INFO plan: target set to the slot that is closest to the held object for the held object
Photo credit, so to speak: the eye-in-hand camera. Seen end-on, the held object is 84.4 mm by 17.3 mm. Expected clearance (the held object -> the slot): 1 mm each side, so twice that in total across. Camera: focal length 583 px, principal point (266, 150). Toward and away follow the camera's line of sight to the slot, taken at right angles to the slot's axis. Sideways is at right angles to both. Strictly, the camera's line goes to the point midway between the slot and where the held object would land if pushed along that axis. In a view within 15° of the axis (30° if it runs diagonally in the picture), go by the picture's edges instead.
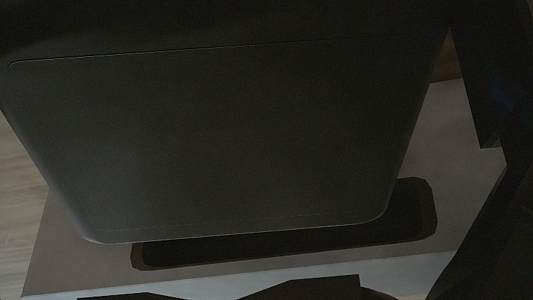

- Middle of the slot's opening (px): (274, 225)
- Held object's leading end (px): (234, 212)
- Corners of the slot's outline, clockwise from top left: (147, 214), (416, 178), (425, 237), (139, 269)
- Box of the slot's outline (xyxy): [139, 178, 425, 269]
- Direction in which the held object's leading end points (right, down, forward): [0.01, 0.55, 0.83]
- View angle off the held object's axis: 28°
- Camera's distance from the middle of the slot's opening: 17.8 cm
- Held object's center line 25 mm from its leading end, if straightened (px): (204, 165)
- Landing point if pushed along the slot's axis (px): (247, 233)
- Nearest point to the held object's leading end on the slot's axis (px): (263, 203)
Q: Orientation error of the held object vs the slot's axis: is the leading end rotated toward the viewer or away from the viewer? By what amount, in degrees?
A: Away, 9°
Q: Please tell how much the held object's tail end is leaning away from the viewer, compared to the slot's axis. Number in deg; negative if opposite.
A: -9
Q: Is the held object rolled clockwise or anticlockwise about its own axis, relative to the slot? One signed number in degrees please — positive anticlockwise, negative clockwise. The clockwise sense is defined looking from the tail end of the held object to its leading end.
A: 5
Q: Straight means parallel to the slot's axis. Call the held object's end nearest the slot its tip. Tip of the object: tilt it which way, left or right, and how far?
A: 12° to the right
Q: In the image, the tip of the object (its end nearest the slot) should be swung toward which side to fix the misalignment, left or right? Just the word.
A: right
